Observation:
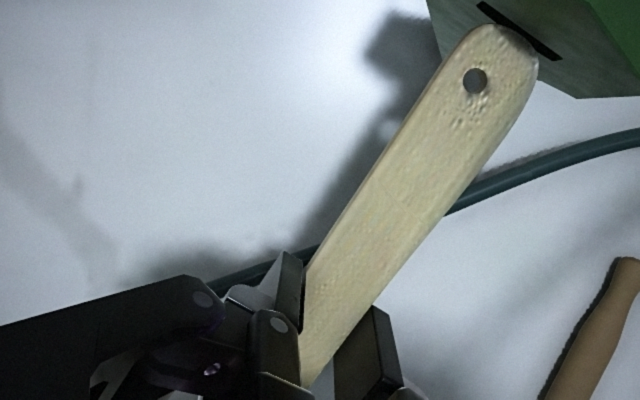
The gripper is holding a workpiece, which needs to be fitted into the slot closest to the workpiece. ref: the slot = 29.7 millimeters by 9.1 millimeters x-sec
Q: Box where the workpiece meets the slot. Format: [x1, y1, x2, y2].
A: [270, 0, 640, 370]
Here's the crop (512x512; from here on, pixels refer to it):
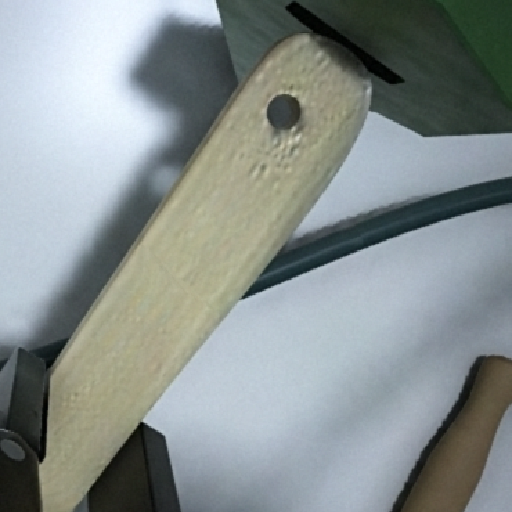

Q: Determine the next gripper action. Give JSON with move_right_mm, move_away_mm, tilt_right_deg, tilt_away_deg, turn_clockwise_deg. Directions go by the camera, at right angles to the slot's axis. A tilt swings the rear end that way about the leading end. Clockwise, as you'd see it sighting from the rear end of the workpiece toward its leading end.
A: {"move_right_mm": -0.2, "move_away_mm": 4.4, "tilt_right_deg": 0, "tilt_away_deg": 1, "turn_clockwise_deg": -5}

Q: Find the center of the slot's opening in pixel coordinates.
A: (343, 44)

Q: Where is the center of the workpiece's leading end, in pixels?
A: (342, 48)

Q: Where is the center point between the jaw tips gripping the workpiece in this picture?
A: (69, 425)

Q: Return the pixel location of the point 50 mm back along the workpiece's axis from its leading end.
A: (204, 246)

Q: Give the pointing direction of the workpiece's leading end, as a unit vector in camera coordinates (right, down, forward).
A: [0.55, -0.82, -0.13]

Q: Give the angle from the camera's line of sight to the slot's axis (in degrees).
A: 73 degrees

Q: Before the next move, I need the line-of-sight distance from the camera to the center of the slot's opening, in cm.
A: 17.3 cm

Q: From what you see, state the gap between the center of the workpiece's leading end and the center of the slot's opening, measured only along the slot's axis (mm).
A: 2 mm

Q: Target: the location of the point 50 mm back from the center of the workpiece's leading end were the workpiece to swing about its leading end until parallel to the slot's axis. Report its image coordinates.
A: (204, 245)

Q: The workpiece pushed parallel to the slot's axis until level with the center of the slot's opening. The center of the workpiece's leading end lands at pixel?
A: (348, 39)
